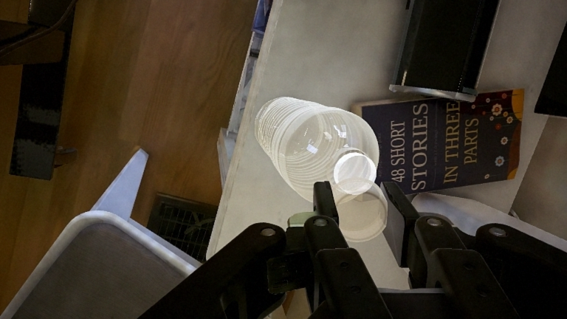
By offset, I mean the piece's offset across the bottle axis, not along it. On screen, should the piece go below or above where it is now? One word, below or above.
above
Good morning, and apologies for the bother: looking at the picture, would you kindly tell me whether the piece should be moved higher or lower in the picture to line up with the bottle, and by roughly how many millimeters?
Higher, by 7.1 mm
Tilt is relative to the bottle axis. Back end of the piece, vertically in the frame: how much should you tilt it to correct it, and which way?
5°, up
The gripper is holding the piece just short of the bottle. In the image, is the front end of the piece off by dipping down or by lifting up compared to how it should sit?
up
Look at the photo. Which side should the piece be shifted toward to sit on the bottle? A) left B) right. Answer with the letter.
B
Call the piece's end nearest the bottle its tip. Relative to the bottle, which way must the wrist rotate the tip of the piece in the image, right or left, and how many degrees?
Left, 12 degrees
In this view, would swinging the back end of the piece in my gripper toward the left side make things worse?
Yes
